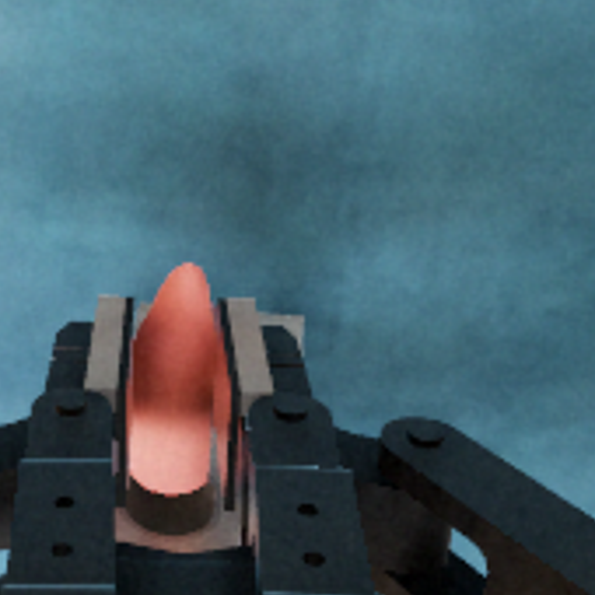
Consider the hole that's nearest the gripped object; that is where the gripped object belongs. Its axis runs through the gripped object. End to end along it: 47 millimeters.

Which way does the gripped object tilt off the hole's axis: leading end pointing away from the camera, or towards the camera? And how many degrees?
3° towards

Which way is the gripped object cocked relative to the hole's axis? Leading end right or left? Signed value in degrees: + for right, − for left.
-1

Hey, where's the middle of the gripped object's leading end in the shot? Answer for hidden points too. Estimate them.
(170, 466)

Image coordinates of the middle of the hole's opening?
(169, 499)

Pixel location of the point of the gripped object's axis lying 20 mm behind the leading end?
(175, 385)

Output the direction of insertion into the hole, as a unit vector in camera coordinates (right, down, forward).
[0.03, 0.80, 0.60]

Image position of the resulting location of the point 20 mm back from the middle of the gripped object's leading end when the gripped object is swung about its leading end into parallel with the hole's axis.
(172, 388)

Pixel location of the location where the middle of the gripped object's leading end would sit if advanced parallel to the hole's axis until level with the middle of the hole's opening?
(169, 491)

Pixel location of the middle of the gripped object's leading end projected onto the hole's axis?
(170, 474)
